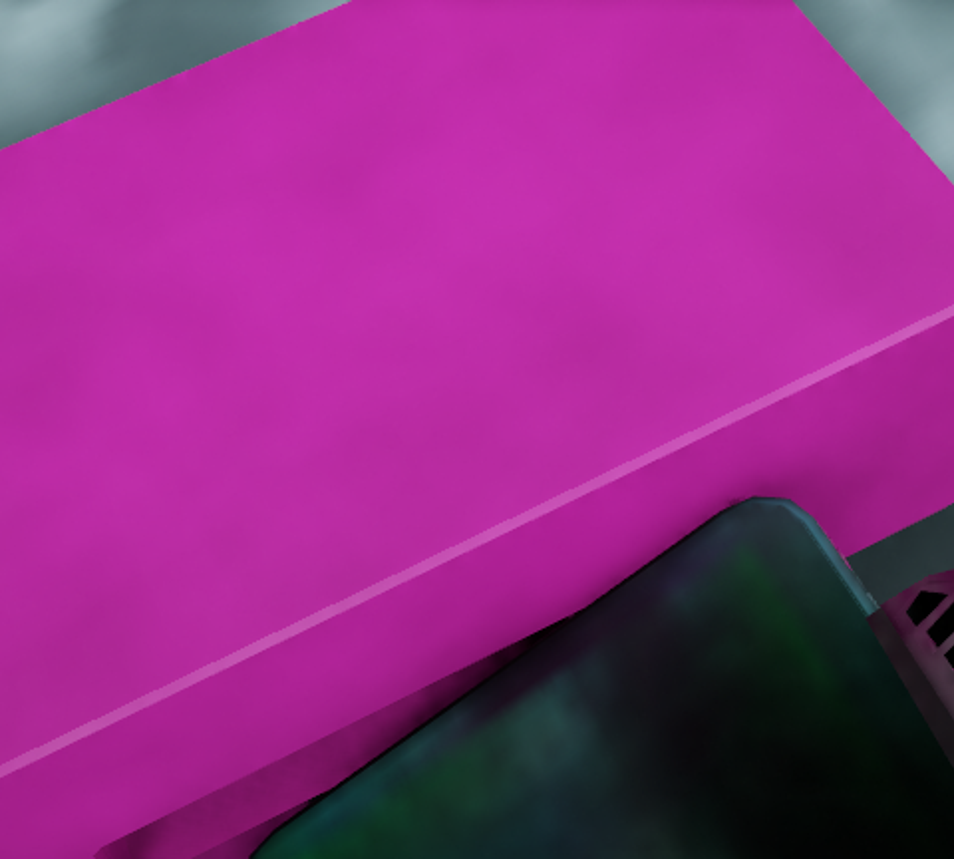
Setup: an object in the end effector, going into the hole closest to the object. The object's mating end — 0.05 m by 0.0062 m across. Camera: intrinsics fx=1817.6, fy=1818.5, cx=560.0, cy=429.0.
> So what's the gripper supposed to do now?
Tilt the object's rear end 7 degrees further from the camera, pivoting on its leading end. Roll it 19 degrees clockwise, as seen from its rear end. Move the object 5 mm to the left and 1 mm nearer to the camera. Then guide it straight in.
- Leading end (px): (510, 686)
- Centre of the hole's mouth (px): (440, 706)
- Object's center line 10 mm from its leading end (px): (563, 794)
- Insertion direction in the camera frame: [-0.44, -0.71, 0.55]
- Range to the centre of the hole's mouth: 13.2 cm
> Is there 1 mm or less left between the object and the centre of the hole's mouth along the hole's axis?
Yes
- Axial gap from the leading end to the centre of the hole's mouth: 1 mm
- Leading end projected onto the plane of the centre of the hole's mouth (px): (508, 680)
